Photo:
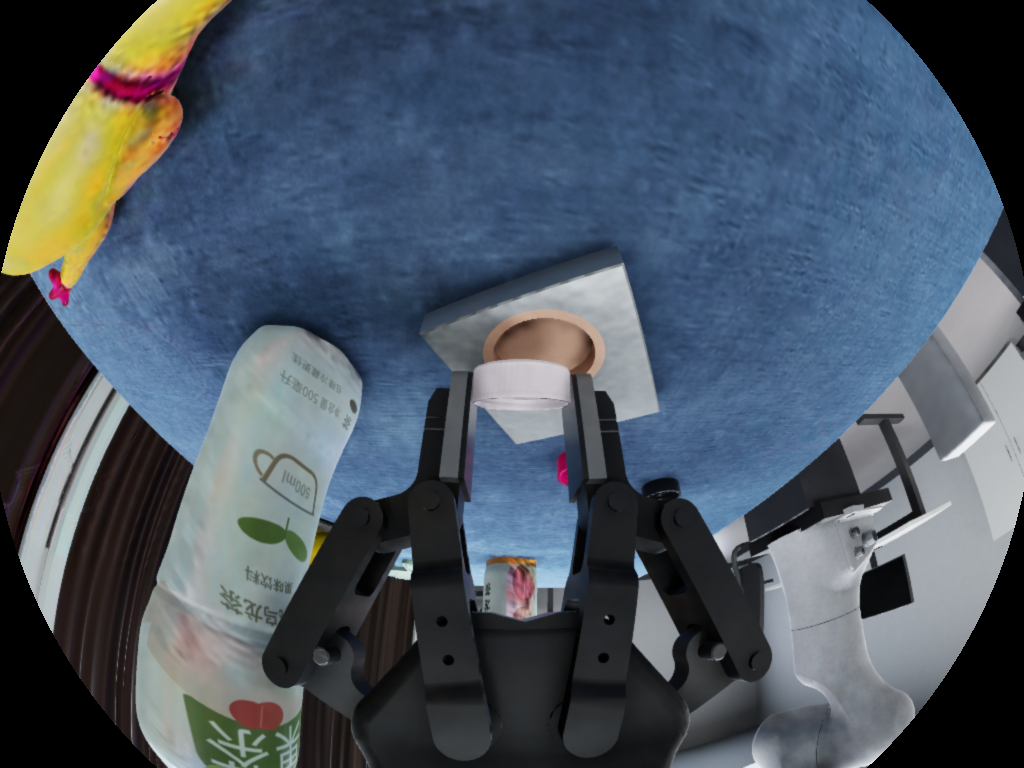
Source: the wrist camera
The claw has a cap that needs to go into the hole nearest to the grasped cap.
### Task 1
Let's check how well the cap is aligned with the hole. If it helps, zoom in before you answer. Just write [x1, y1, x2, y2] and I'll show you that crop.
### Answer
[430, 240, 670, 480]
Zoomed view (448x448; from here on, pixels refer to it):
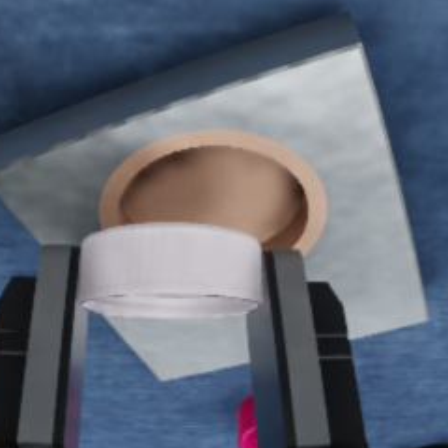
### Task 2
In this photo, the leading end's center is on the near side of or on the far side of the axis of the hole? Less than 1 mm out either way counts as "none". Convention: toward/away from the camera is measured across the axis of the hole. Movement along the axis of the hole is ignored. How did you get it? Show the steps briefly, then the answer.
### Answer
Leading end at (170, 243), hole at (213, 218)
Gap along the axis ≈ 9.0 mm
Pushed straight in, it lands at (171, 207)
Its miss has a component of 12.2 px to the near side
Scale that way ≈ 3.71 px/mm
Offset = 12.2 / 3.71 = 3.3 mm
=> near side
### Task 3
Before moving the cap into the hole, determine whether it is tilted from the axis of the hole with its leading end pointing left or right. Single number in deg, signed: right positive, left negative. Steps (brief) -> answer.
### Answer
Leading end at (170, 243)
10 mm back along its center line: (170, 299)
If it were straight, that would be at (169, 288)
The difference has a component of 0.2 px left
At about 5.85 px/mm, that's 0.2 / 5.85 = 0.0 mm
Its back end leans asin(0.0 / 10) = 0° that way
=> 0
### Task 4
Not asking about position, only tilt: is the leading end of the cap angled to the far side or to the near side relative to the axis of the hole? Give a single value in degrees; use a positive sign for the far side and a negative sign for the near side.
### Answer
-29
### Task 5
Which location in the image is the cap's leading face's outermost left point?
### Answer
(81, 243)
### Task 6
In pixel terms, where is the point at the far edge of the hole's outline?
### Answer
(211, 278)
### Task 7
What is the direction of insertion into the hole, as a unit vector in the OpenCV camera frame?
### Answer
[0.03, -0.77, 0.63]
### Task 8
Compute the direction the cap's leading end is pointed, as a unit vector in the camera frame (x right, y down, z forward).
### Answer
[0.01, -0.98, 0.19]
